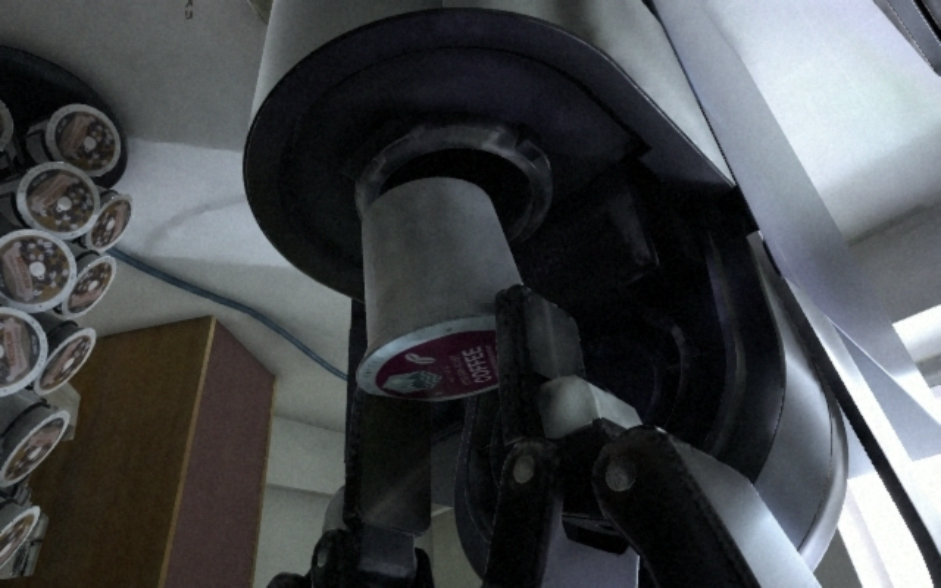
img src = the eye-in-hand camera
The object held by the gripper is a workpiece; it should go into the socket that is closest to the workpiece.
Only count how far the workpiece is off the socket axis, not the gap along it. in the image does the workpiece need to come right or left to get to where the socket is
right
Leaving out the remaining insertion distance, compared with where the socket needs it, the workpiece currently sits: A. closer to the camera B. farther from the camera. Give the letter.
A
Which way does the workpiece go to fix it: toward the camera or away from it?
Away from the camera, 2.6 mm.
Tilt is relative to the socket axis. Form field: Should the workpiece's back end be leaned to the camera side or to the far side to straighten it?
The back end should be leaned 7° to the camera side.
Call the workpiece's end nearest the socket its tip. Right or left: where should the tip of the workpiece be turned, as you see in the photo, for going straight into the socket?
right
